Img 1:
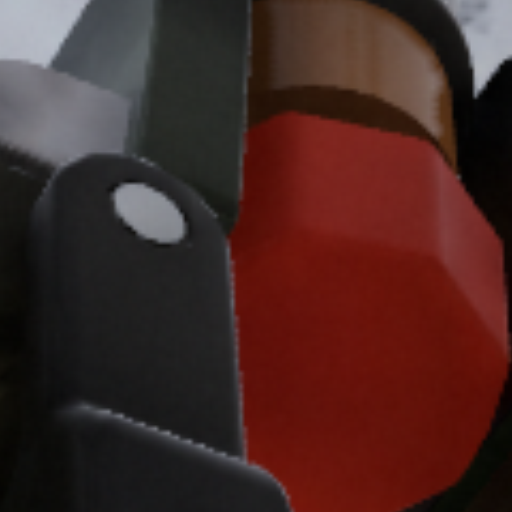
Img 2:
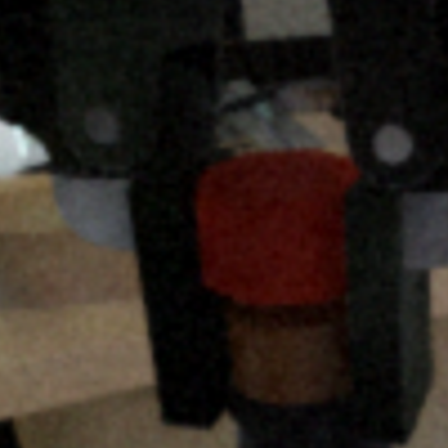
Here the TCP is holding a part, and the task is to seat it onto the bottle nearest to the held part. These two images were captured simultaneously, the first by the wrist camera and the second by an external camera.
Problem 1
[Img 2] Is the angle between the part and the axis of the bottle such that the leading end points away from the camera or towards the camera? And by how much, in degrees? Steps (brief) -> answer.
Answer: If it were straight, the part would be seen about 71° from end-on
It's seen about 65° from end-on
Its rear end leans 71 - 65 = 6° towards the camera, so its leading end points away from the camera
So: 6 degrees away
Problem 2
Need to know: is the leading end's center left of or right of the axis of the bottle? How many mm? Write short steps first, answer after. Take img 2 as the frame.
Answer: Leading end at (291, 268), bottle at (298, 301)
Gap along the axis ≈ 4.4 mm
Pushed straight on, it lands at (294, 297)
Its miss has a component of 3.2 px left
Scale that way ≈ 7.15 px/mm
Offset = 3.2 / 7.15 = 0.4 mm
So: 0.4 mm left
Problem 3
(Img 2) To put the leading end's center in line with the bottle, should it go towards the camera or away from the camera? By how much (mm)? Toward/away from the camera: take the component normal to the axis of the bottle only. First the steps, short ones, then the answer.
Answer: Img 2: leading end at (291, 268), bottle at (298, 301)
Img 1: leading end at (316, 267), bottle at (312, 204)
Let g be the gap along the axis, d the offset away from img 2's camera, and s the offset to the right in img 2
s ≈ -0.4 mm
In img 2 it looks 4.8 mm out along the axis: 0.93 g + 0.36 d = 4.8
In img 1 it looks 4.2 mm out along the axis: 0.63 g + 0.76 d - 0.15 s = 4.2
Solving: g = 4.5 mm, d = 1.7 mm
So: 1.7 mm towards
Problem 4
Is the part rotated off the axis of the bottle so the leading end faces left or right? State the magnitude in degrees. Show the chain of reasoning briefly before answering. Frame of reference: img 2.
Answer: Leading end at (291, 268)
10 mm back along its center line: (284, 201)
If it were straight, that would be at (282, 199)
The difference has a component of 1.6 px right
At about 7.42 px/mm, that's 1.6 / 7.42 = 0.2 mm
Its rear end leans asin(0.2 / 10) = 1° that way, so its leading end points left
So: 1 degree left
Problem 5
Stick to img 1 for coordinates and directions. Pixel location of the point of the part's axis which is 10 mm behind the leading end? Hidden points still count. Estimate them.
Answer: (320, 355)
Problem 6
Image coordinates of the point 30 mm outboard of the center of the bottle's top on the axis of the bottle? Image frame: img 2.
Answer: (272, 86)
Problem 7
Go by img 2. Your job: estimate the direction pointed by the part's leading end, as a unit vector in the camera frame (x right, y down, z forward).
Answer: [0.00, 0.88, 0.47]
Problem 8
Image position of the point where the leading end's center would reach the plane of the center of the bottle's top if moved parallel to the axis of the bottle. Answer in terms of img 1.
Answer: (314, 225)
